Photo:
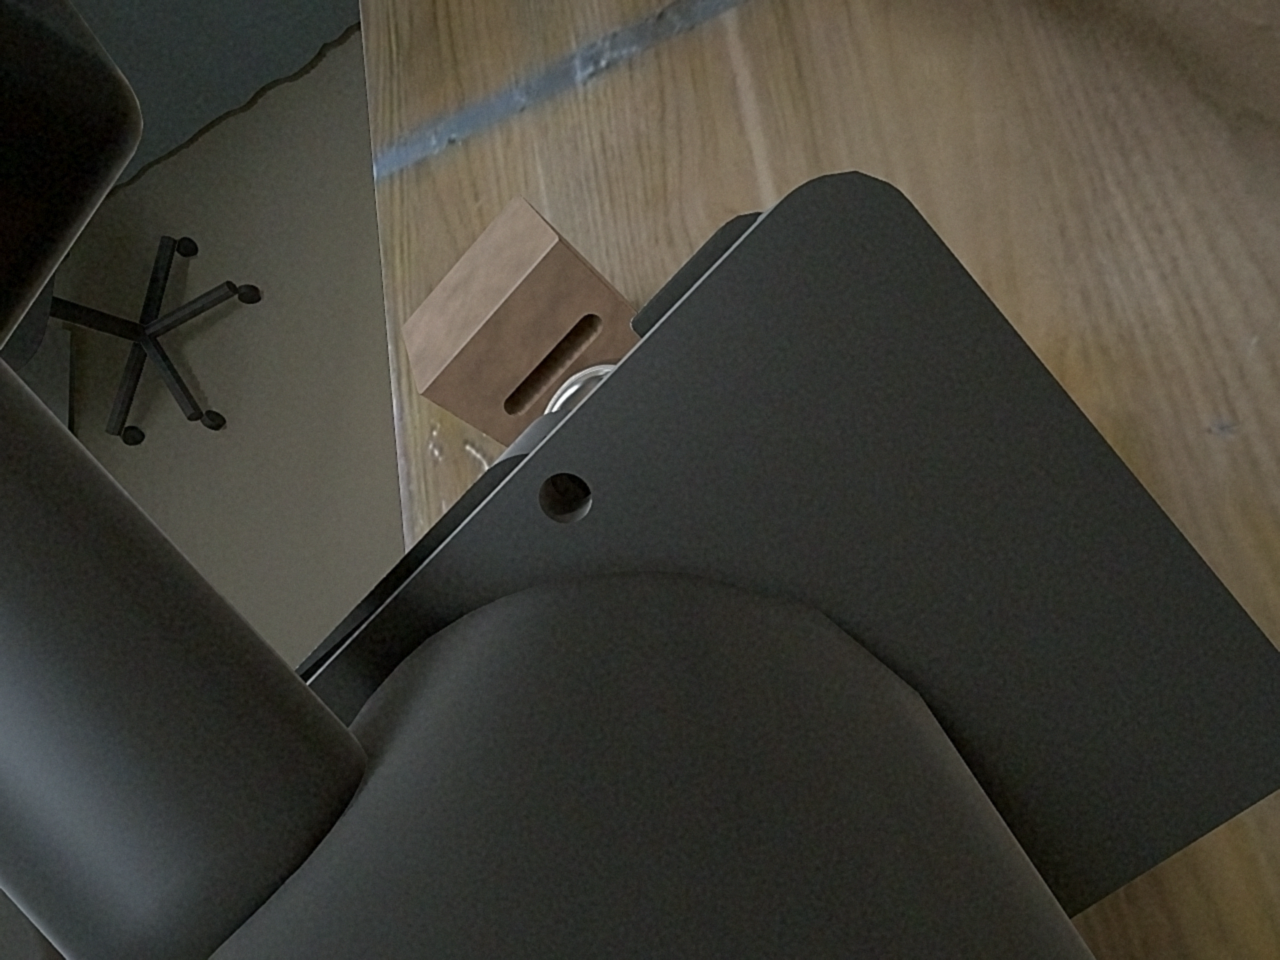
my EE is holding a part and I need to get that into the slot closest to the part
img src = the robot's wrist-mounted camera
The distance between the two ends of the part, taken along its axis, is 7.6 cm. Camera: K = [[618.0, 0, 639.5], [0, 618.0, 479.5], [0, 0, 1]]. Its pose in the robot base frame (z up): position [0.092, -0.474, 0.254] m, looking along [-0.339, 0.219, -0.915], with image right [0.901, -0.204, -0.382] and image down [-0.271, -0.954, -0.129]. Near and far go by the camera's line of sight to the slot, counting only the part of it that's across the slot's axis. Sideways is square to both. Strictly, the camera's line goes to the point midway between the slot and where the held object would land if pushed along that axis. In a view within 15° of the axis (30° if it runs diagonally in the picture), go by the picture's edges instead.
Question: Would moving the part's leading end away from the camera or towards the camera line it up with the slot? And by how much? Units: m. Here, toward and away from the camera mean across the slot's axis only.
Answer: away, 0.0042 m

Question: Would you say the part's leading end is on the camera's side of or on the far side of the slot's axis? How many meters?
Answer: camera's side, 0.0042 m

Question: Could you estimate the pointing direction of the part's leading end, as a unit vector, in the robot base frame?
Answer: [-0.42, 0.86, -0.29]

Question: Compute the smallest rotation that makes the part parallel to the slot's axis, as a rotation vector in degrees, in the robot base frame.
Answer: [-7, -3, 2]

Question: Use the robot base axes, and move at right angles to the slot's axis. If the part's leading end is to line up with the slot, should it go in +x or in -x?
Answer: -x

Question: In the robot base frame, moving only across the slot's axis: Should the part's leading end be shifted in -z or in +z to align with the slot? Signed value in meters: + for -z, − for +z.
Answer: +0.0032

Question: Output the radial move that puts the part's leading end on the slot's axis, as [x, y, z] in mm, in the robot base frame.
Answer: [-1.7, -2.6, -3.2]

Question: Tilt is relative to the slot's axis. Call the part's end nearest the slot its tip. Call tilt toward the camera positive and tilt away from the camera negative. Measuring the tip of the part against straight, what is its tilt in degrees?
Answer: +8°

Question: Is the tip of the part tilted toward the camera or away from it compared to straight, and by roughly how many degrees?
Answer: Toward the camera, 8°

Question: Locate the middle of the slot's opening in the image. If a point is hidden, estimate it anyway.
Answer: (552, 366)

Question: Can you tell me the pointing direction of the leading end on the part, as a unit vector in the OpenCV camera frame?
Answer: [-0.44, -0.67, 0.60]

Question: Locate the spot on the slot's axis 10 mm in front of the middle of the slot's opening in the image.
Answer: (562, 381)

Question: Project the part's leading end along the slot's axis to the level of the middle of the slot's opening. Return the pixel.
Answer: (550, 354)

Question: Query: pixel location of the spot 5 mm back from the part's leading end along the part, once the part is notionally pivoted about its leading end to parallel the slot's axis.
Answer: (574, 392)

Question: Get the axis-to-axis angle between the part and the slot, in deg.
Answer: 8°
